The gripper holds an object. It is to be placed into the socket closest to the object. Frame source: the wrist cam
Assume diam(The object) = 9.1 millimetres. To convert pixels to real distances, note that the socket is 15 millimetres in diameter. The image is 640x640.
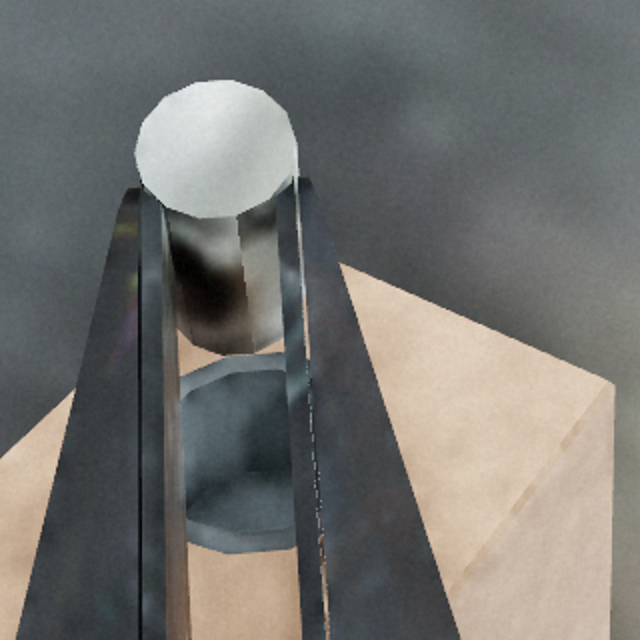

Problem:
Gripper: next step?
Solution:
Swing the object's tail end 20.1° away from the viewer, pivoting on its leading end. Shift the object 2.2 mm away from the viewer. Then push it straight in.
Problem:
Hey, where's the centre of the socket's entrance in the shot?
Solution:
(256, 447)
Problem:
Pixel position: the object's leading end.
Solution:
(236, 290)
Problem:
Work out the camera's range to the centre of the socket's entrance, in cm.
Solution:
13.3 cm
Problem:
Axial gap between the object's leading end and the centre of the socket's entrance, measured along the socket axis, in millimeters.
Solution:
16.9 mm
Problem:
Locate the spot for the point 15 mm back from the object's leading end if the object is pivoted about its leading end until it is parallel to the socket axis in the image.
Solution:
(212, 105)
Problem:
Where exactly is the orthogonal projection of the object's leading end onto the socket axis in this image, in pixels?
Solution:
(233, 267)
